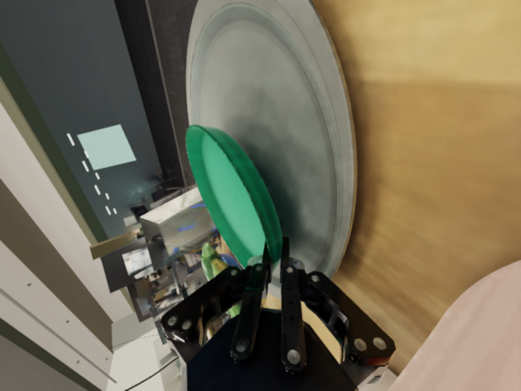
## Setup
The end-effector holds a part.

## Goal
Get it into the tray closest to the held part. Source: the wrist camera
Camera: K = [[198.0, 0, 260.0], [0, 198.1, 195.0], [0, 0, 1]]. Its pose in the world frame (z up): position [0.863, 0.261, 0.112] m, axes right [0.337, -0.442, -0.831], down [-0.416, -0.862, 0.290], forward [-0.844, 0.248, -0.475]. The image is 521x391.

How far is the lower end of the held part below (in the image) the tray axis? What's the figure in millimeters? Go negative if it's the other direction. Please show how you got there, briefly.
Leading end at (237, 199), tray at (234, 177)
Gap along the axis ≈ 11.3 mm
Pushed straight in, it lands at (245, 196)
Its miss has a component of 21.2 px down in the image
Scale that way ≈ 0.8 px/mm
Offset = 21.2 / 0.8 = 26.5 mm
Answer: 26.5

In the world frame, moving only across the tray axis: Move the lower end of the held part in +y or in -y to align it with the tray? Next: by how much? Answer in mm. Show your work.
Move down in the image ≈ -26.7 mm, along [-0.36, -0.93, 0.00]
Move away from the camera ≈ 16.0 mm, along [-0.93, 0.36, 0.00]
y: -26.7 × -0.93 + 16.0 × 0.36 = 30.6 mm
Answer: 30.6 mm +y

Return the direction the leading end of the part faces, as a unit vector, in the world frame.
[0.09, 0.10, -0.99]

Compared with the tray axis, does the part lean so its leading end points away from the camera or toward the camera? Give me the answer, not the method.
toward

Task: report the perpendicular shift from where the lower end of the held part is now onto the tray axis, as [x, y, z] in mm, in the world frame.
[-5.4, 30.7, 0.0]
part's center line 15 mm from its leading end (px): (226, 204)
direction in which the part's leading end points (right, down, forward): [0.81, -0.41, 0.42]
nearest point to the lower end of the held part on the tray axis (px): (226, 179)
